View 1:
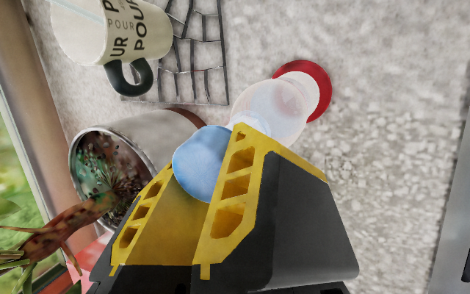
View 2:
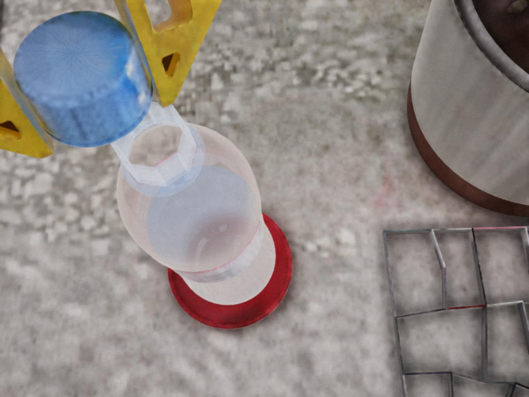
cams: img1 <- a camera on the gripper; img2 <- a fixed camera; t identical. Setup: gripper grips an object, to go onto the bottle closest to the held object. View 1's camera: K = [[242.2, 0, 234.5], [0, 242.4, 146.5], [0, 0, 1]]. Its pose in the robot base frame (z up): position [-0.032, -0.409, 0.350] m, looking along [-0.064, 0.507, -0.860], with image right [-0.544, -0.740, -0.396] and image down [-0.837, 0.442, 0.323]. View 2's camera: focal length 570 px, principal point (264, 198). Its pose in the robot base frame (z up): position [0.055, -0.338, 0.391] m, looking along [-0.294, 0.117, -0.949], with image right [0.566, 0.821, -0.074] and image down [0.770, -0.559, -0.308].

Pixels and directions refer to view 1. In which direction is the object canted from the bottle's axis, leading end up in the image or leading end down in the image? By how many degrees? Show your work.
Leading end at (220, 154)
10 mm back along its center line: (210, 165)
If it were straight, that would be at (210, 162)
The difference has a component of 3.3 px down in the image
At about 2.01 px/mm, that's 3.3 / 2.01 = 1.6 mm
Its back end leans asin(1.6 / 10) = 9° that way, so its leading end points up in the image
Answer: 9° up

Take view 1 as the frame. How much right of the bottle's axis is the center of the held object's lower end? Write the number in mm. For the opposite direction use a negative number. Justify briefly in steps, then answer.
Leading end at (220, 154), bottle at (238, 141)
Gap along the axis ≈ 35.0 mm
Pushed straight on, it lands at (245, 134)
Its miss has a component of 7.4 px right
Scale that way ≈ 1.51 px/mm
Offset = 7.4 / 1.51 = 4.9 mm
Answer: 4.9

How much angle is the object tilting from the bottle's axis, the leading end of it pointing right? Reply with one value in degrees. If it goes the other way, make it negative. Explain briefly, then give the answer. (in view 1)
Leading end at (220, 154)
10 mm back along its center line: (210, 165)
If it were straight, that would be at (210, 162)
The difference has a component of 0.2 px left
At about 1.97 px/mm, that's 0.2 / 1.97 = 0.1 mm
Its back end leans asin(0.1 / 10) = 1° that way, so its leading end points right
Answer: 1

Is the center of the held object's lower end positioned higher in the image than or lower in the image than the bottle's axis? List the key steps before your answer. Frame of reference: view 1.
Leading end at (220, 154), bottle at (238, 141)
Gap along the axis ≈ 35.0 mm
Pushed straight on, it lands at (245, 134)
Its miss has a component of 8.0 px up in the image
Scale that way ≈ 1.53 px/mm
Offset = 8.0 / 1.53 = 5.2 mm
Answer: Higher
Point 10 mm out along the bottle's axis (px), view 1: (232, 146)
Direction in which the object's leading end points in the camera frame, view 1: [0.40, -0.47, 0.79]
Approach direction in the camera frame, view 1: [0.40, -0.32, 0.86]
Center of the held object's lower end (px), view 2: (96, 99)
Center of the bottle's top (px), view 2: (148, 134)
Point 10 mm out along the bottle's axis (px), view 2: (140, 121)
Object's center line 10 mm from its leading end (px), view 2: (84, 76)
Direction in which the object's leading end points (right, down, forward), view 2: [0.06, 0.46, 0.89]
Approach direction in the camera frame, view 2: [0.07, 0.31, 0.95]
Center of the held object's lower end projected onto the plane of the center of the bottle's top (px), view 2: (133, 149)

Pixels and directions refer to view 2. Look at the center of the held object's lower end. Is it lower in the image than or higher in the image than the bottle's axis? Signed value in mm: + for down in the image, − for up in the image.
5.1

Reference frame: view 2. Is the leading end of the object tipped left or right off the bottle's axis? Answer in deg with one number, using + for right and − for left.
-1
